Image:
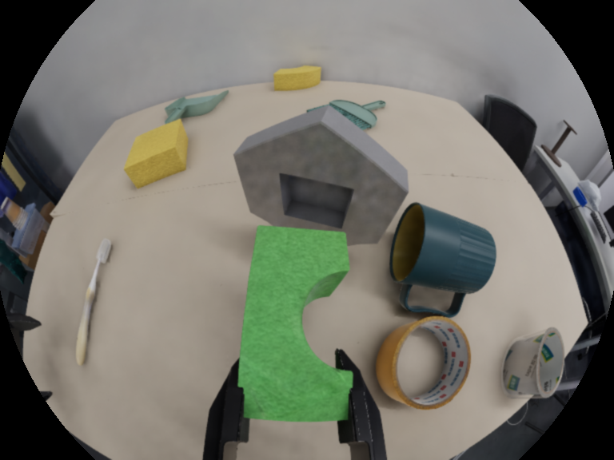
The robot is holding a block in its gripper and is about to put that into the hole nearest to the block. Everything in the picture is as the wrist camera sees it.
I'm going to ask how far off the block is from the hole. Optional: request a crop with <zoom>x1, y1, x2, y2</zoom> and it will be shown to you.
<zoom>120, 120, 450, 450</zoom>
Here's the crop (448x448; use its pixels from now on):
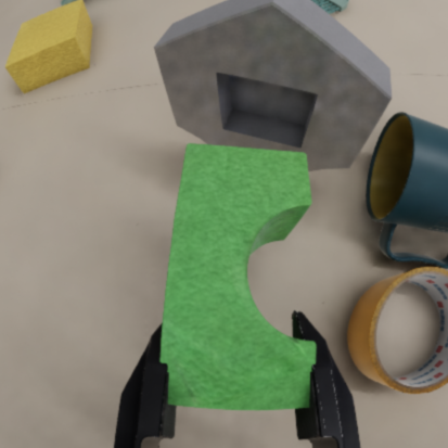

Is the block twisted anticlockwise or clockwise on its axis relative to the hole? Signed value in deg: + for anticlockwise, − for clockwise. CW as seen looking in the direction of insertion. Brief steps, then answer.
Across its leading end, its midline runs from (191, 171) to (293, 179)
Matched to the hole, that would run from (191, 173) to (294, 177)
So it's rolled about 4° clockwise
Final answer: -4

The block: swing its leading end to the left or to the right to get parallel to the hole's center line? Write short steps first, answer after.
Leading end at (242, 175)
50 mm back along its center line: (237, 280)
If it were straight, that would be at (209, 276)
The difference has a component of 27.5 px to the right
At about 2.39 px/mm, that's 27.5 / 2.39 = 11.5 mm
Its rear end leans asin(11.5 / 50) = 13° that way, so its leading end points to the left
Final answer: right

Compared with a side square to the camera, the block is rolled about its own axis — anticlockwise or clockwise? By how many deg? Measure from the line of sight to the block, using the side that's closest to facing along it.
clockwise, 3°

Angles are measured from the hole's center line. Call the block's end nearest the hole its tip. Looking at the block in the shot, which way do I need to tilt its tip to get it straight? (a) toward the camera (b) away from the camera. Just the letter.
a

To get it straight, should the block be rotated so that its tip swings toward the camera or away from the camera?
Toward the camera

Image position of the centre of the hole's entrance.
(263, 113)

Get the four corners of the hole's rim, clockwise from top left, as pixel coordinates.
(216, 72), (318, 94), (301, 148), (221, 129)

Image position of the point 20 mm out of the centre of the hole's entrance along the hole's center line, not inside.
(253, 143)

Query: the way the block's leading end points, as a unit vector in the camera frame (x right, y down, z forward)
[0.02, -0.82, 0.57]

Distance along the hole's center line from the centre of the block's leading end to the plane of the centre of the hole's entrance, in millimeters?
39.4 mm

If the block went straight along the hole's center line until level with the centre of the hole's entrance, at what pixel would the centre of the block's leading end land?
(263, 113)
